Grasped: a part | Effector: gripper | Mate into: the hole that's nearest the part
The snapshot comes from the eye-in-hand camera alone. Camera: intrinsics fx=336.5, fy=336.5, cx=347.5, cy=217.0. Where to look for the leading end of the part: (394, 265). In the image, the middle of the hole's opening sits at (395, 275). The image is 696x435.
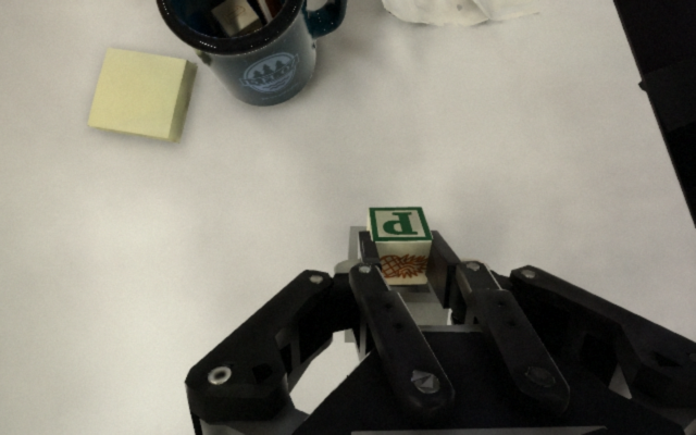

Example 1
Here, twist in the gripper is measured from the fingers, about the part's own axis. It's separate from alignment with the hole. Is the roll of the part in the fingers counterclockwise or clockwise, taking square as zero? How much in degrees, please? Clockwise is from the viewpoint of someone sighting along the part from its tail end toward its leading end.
clockwise, 1°
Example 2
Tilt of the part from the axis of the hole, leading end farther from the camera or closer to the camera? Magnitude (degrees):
farther, 15°
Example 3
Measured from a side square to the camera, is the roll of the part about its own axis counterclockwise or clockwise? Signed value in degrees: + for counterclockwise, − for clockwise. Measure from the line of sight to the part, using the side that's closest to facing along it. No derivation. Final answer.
12
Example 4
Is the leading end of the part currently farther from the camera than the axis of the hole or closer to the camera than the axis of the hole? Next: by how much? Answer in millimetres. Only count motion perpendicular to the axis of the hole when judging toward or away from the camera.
closer, 2 mm
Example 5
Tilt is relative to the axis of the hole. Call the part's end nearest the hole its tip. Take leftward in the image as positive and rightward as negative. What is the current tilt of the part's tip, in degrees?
2°
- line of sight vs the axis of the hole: 60°
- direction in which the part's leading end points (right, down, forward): [0.00, 0.81, 0.58]
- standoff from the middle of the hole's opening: 7 mm
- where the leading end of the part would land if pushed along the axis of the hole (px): (393, 277)
